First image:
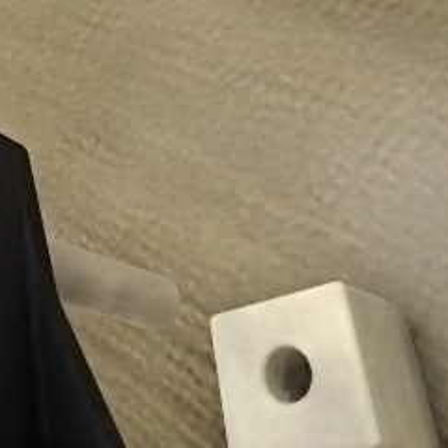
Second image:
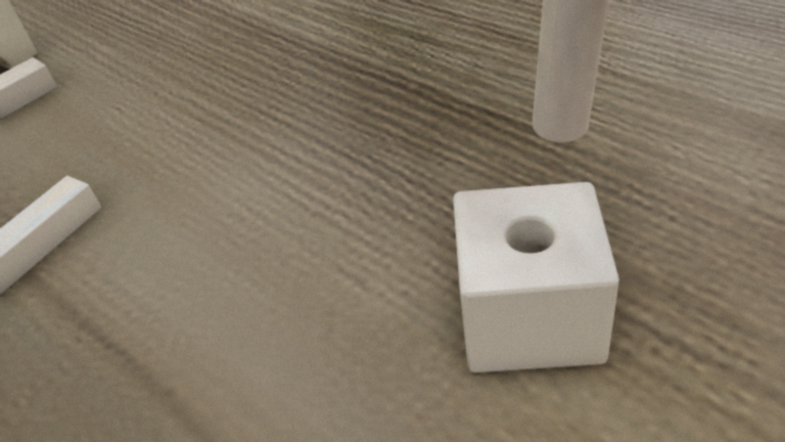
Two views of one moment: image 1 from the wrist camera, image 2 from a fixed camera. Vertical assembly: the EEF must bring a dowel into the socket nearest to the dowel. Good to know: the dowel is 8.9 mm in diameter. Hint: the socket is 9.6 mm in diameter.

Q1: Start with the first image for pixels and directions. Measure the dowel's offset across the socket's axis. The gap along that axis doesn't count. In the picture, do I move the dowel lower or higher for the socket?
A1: Move it lower in the picture.
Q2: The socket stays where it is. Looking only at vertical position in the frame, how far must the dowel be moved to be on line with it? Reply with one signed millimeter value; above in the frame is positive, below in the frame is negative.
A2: -5.9 mm
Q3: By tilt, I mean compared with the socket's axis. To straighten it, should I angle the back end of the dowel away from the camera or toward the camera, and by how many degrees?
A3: Toward the camera, 4 degrees
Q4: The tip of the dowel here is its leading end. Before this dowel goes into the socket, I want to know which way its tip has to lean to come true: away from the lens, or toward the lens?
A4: Away from the lens
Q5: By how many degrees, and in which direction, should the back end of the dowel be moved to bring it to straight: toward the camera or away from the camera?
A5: 4°, toward the camera
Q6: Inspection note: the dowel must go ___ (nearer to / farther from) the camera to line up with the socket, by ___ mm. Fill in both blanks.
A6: Nearer to, 6.7 mm
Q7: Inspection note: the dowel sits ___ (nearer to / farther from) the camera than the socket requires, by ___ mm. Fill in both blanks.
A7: Farther from, 6.7 mm
